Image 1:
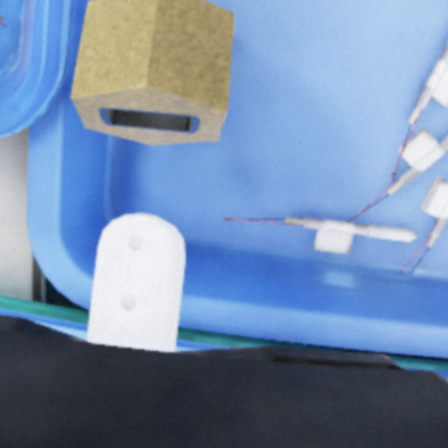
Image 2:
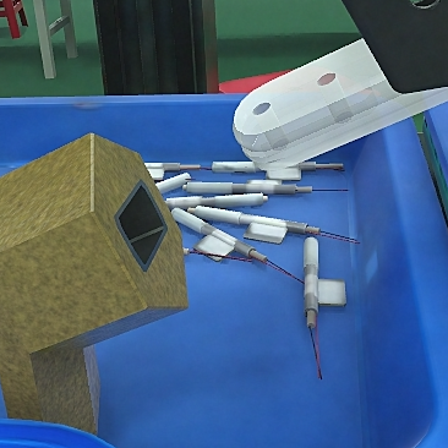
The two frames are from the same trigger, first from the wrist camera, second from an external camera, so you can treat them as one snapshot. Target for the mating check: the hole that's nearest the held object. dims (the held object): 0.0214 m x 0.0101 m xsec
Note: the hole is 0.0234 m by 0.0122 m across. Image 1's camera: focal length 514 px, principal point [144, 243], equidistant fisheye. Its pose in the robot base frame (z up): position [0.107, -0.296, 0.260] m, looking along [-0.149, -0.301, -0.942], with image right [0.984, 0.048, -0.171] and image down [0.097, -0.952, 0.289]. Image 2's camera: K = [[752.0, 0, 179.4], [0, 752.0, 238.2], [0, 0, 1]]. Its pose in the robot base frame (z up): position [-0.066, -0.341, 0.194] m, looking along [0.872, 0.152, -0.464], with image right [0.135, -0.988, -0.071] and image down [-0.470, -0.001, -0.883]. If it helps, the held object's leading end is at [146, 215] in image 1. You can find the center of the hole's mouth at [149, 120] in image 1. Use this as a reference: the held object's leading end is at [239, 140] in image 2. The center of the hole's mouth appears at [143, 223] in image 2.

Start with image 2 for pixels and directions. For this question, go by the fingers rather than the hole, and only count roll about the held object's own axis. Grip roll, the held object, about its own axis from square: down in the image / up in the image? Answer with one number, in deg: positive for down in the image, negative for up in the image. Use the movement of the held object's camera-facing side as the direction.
23

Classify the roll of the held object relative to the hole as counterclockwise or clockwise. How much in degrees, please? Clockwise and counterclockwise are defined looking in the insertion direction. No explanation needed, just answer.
Counterclockwise, 18°

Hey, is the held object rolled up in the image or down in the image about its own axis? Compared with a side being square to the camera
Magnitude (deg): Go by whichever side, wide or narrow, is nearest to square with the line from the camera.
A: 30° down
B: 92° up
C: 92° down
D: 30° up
A
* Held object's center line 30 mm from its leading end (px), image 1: [132, 335]
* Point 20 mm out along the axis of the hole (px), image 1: [141, 190]
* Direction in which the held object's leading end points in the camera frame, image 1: [0.11, -0.99, 0.10]
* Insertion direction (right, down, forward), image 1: [0.11, -0.99, 0.11]
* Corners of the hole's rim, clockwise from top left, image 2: [142, 183], [165, 226], [144, 267], [117, 219]
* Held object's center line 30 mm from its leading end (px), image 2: [372, 82]
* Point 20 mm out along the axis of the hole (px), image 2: [221, 189]
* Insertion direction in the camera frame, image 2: [-0.87, 0.36, 0.33]
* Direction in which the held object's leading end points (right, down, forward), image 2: [-0.88, 0.35, 0.33]
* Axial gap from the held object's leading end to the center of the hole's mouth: 28.0 mm
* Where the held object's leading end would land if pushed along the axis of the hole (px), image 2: [129, 190]
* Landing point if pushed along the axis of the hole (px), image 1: [158, 111]

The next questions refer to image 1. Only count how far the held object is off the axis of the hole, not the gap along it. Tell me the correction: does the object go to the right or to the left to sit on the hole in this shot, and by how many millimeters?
To the left, 2.0 millimeters

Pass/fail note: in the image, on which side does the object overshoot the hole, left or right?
Right
